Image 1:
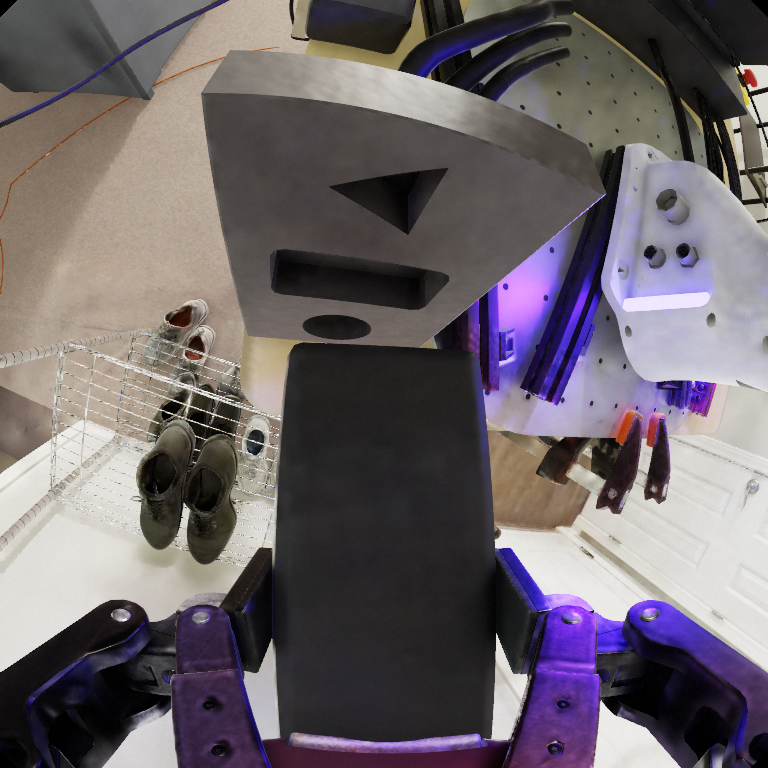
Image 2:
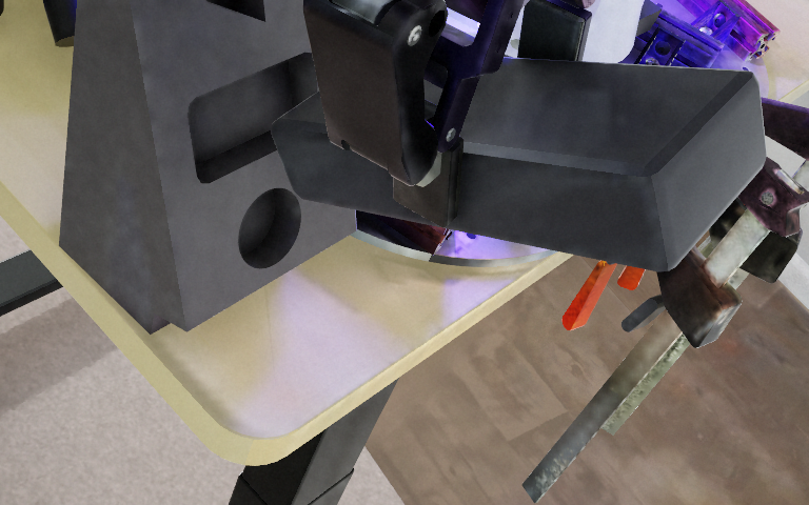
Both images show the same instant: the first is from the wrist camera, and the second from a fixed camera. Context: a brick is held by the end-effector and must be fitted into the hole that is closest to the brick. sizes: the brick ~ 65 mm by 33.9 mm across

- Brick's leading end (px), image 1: (382, 363)
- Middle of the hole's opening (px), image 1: (356, 282)
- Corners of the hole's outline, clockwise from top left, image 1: (269, 247), (454, 275), (420, 311), (271, 293)
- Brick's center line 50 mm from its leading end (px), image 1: (382, 504)
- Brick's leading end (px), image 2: (335, 121)
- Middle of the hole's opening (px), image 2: (258, 116)
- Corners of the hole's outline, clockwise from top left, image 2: (185, 101), (314, 48), (320, 129), (198, 188)
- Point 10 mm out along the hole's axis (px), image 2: (275, 122)
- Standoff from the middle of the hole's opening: 32.6 mm
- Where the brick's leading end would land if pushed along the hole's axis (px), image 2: (276, 101)
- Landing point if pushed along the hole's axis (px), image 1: (384, 283)
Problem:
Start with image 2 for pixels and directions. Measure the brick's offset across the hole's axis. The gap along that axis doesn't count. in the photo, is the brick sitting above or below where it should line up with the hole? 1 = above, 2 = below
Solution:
1
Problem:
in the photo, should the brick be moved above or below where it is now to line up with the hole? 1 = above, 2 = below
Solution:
2
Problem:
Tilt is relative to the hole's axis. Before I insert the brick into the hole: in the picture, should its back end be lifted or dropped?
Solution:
Dropped
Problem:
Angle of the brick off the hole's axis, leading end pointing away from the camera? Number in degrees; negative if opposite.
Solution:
+7
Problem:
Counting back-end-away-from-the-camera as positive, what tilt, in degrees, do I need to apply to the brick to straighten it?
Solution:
7 degrees
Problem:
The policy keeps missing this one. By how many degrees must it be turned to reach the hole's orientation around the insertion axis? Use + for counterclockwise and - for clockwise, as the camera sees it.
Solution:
-9°
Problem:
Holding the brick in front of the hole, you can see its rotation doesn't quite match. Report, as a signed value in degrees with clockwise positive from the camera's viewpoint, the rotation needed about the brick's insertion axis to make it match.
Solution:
+9 degrees
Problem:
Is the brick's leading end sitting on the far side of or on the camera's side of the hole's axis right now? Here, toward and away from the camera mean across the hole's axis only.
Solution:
Far side
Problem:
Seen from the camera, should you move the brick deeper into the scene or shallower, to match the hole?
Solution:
Shallower
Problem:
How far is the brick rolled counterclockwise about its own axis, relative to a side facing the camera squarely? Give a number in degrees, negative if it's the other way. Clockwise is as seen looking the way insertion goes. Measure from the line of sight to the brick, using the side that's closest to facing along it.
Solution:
+34
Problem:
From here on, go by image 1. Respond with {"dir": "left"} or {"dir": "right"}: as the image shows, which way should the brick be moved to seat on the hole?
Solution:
{"dir": "left"}
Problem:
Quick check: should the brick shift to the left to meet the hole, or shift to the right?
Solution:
It should shift to the left.
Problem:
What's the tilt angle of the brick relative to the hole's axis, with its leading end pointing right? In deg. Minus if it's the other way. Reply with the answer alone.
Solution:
-1
